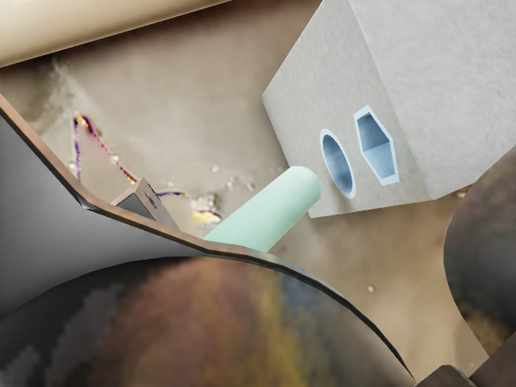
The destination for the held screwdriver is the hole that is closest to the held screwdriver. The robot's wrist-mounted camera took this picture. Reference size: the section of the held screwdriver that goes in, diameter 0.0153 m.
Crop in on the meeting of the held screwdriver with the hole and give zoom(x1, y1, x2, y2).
zoom(150, 60, 400, 310)
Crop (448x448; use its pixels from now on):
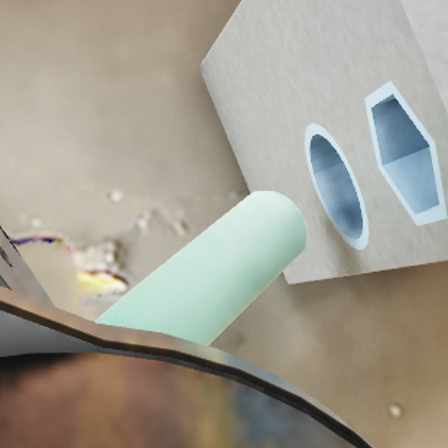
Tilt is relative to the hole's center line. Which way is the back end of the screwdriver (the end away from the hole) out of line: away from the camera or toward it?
Toward it
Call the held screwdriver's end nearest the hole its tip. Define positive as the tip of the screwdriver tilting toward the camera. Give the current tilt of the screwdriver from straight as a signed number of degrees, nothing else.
-14.9
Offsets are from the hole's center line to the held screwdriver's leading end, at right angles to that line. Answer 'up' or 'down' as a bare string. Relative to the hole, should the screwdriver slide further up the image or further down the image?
up
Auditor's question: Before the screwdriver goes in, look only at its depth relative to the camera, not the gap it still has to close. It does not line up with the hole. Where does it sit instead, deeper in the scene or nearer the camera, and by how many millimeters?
Deeper in the scene, 5.7 mm
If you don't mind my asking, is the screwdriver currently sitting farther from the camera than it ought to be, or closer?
farther
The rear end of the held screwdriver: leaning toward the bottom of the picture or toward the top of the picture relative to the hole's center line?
down
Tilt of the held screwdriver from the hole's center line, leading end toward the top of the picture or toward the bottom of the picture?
up
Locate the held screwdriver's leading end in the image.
(289, 211)
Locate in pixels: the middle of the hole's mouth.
(335, 187)
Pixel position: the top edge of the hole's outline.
(313, 134)
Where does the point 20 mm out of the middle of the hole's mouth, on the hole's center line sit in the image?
(233, 228)
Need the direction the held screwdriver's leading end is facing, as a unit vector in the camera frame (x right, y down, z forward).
[0.70, -0.59, 0.40]
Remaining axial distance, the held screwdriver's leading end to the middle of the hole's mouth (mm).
8.0 mm
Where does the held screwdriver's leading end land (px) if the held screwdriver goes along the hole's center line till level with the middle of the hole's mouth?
(328, 195)
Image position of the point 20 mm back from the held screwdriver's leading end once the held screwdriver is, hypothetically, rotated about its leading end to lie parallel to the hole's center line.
(188, 252)
